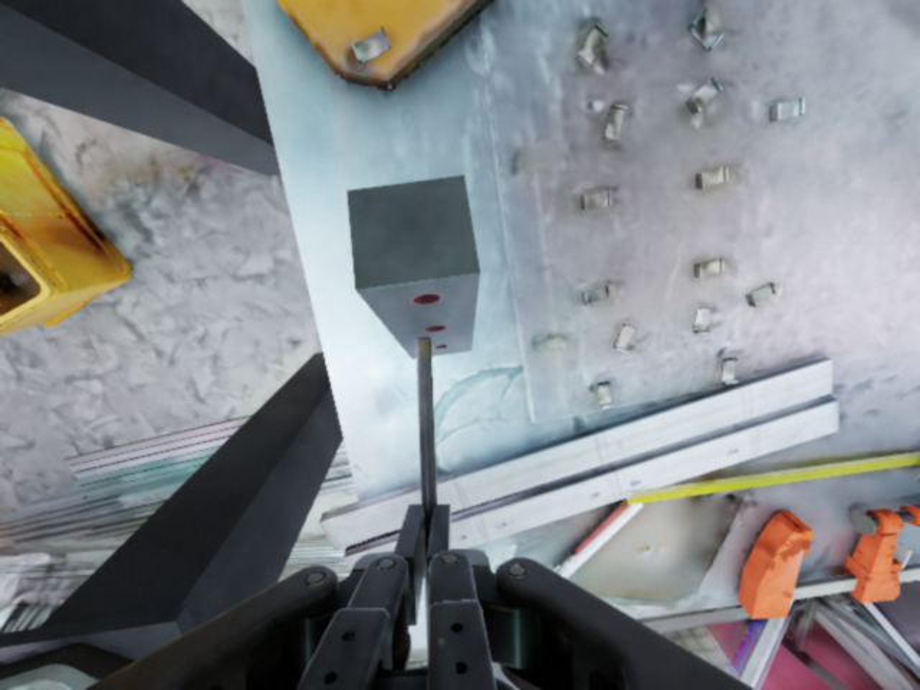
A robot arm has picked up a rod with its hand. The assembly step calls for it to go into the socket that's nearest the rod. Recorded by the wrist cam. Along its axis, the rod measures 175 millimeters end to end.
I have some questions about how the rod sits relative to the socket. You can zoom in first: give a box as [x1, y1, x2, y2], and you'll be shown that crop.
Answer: [340, 290, 490, 440]
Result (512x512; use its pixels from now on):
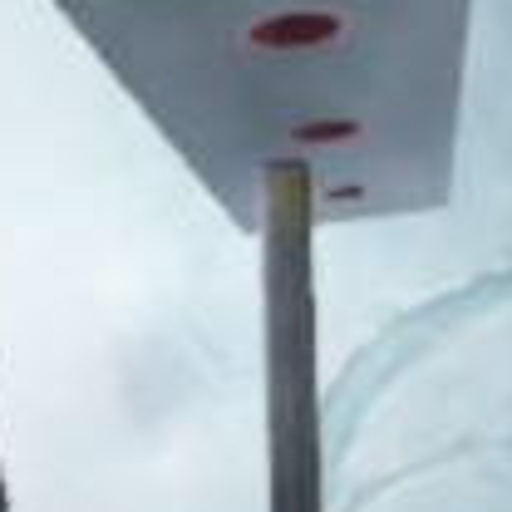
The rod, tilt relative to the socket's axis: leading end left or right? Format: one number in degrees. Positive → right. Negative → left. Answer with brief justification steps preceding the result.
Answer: Leading end at (283, 160)
30 mm back along its center line: (292, 419)
If it were straight, that would be at (316, 423)
The difference has a component of 24.5 px left
At about 8.92 px/mm, that's 24.5 / 8.92 = 2.7 mm
Its back end leans asin(2.7 / 30) = 5° that way, so its leading end points right
Answer: 5
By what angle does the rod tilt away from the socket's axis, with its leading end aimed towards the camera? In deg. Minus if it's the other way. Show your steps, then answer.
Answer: If it were straight, the rod would be seen about 76° from end-on
It's seen about 90° from end-on
Its back end leans 90 - 76 = 14° away from the camera, so its leading end points towards the camera
Answer: 14
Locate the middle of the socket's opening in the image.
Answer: (325, 131)
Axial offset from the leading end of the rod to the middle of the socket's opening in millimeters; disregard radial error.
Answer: 2.9 mm
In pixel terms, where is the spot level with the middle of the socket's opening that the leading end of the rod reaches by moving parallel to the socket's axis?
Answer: (280, 135)
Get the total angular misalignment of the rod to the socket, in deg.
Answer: 15
